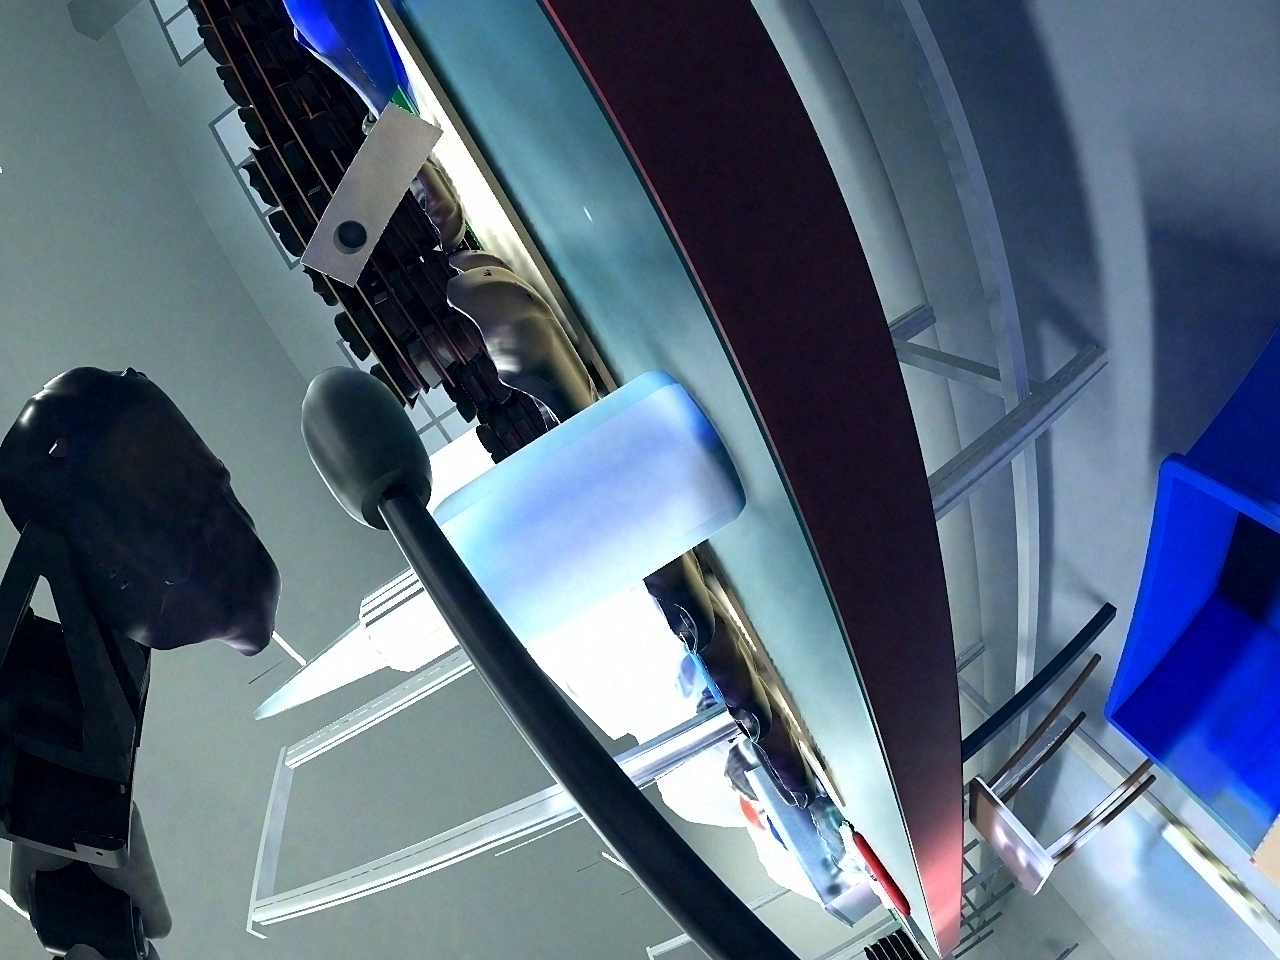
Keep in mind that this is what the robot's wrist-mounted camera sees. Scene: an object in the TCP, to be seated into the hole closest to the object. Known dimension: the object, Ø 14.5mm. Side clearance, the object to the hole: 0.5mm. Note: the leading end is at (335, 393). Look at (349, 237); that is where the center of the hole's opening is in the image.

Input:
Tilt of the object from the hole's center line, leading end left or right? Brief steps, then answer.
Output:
Leading end at (335, 393)
50 mm back along its center line: (481, 651)
If it were straight, that would be at (293, 651)
The difference has a component of 165.1 px right
At about 11.08 px/mm, that's 165.1 / 11.08 = 14.9 mm
Its back end leans asin(14.9 / 50) = 17° that way, so its leading end points left
Answer: Left
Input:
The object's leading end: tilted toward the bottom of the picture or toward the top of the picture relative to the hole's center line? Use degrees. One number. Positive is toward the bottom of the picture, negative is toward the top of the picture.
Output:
-10
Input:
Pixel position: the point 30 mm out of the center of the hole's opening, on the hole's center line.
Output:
(342, 248)
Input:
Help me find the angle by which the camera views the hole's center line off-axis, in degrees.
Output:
10°
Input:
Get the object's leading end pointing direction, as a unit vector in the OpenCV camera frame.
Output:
[-0.62, -0.58, 0.53]
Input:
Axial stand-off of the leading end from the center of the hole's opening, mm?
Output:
Unclear when looking along the axis: about 175 to 203 mm. A side view would help.
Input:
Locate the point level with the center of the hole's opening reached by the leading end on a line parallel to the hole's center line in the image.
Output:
(385, 232)
